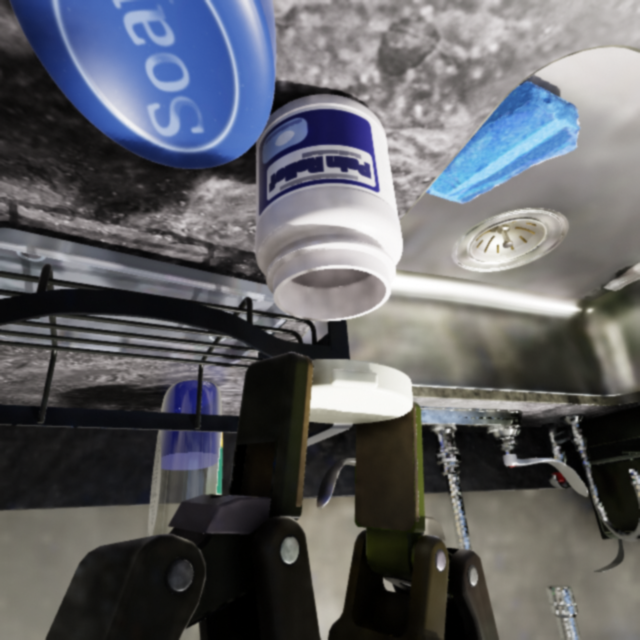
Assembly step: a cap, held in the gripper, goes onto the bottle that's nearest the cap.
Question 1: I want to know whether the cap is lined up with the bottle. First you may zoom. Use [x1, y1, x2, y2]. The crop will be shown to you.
[250, 220, 460, 430]
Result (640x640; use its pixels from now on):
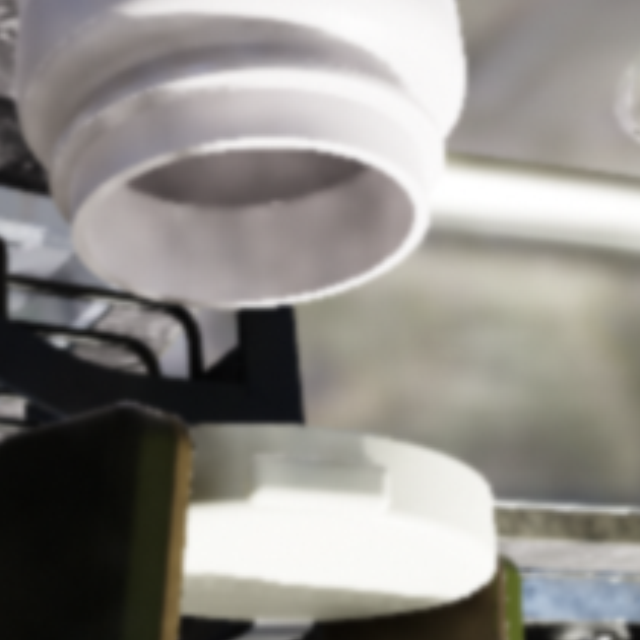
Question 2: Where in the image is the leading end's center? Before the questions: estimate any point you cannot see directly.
[265, 497]
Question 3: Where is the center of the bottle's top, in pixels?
[250, 233]
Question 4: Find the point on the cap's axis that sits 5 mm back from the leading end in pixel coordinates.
[264, 547]
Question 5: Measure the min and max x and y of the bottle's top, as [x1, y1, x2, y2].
[71, 139, 431, 308]
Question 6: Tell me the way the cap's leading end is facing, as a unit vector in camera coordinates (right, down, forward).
[0.03, -0.91, 0.41]
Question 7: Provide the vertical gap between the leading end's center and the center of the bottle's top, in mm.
27 mm
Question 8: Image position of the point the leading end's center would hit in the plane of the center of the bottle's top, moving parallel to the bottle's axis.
[245, 245]
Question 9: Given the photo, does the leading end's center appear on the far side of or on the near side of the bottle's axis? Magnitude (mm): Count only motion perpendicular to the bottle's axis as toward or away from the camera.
Far side, 3 mm
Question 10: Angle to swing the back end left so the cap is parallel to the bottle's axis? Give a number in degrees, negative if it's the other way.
-5
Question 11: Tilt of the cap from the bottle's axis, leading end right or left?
Right
